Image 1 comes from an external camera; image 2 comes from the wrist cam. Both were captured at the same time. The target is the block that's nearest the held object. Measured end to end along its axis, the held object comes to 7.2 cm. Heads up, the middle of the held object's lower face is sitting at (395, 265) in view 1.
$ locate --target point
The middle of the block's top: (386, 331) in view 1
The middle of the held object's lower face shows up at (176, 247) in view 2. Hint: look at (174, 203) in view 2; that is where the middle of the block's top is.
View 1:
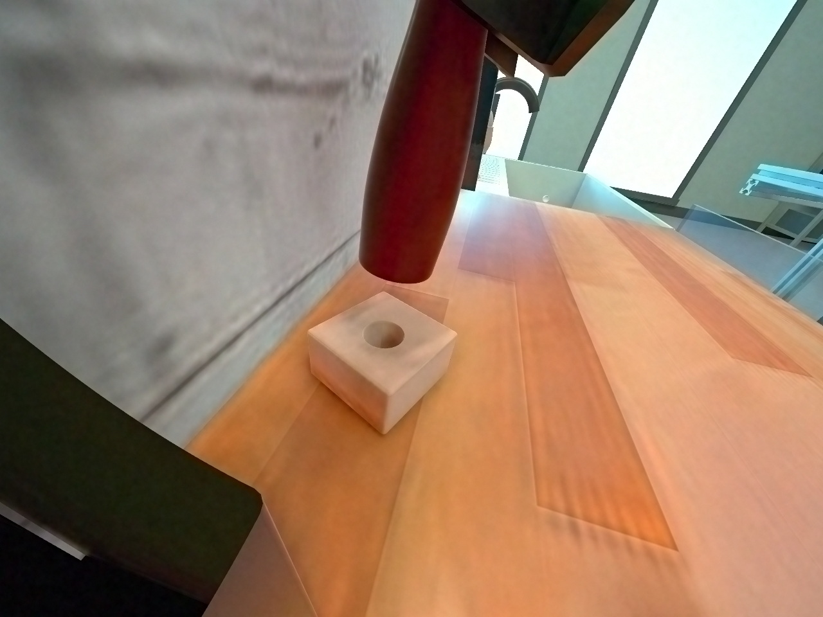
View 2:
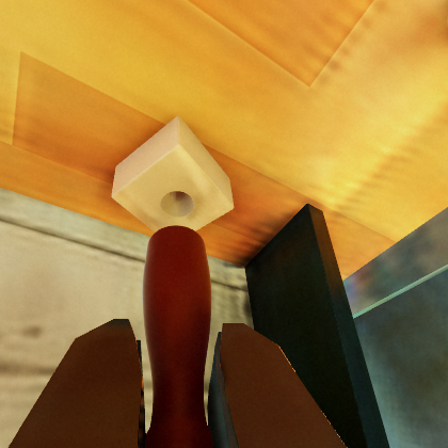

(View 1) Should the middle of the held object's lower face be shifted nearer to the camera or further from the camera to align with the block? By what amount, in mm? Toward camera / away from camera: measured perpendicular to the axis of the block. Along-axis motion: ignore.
Further, 0.4 mm

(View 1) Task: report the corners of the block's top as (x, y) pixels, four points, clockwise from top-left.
(305, 329), (383, 289), (459, 332), (389, 395)

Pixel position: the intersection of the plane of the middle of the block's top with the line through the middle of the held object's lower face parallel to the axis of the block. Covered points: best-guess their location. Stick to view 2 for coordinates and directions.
(176, 202)

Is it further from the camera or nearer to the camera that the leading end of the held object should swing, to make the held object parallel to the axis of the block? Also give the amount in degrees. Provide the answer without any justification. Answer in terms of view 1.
Further, 1 degree

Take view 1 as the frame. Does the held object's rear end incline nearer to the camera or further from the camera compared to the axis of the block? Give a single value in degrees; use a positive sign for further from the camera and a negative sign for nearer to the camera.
1

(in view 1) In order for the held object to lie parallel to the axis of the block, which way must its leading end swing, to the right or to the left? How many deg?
Right, 6 degrees

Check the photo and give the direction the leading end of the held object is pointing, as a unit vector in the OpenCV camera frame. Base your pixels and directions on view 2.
[-0.07, -0.77, 0.63]

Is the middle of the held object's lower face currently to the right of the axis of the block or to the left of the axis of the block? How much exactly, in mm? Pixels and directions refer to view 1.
Right, 0.6 mm

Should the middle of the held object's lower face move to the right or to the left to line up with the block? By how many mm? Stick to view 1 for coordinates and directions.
Left, 0.6 mm

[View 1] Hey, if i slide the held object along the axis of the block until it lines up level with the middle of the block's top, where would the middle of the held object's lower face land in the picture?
(388, 332)

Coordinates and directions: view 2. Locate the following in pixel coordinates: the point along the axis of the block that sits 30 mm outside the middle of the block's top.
(175, 273)

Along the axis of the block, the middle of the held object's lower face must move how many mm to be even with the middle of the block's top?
20.5 mm

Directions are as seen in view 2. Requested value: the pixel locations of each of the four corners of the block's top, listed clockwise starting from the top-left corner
(109, 197), (179, 143), (235, 208), (171, 246)

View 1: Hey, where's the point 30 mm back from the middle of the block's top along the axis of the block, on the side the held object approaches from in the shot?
(397, 224)

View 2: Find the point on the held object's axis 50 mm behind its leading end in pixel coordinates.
(178, 411)

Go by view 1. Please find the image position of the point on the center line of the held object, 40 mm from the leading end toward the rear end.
(447, 36)

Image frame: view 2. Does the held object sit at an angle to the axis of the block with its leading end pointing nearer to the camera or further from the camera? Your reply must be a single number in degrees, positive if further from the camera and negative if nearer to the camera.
6

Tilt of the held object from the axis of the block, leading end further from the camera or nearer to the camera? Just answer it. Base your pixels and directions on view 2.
Further
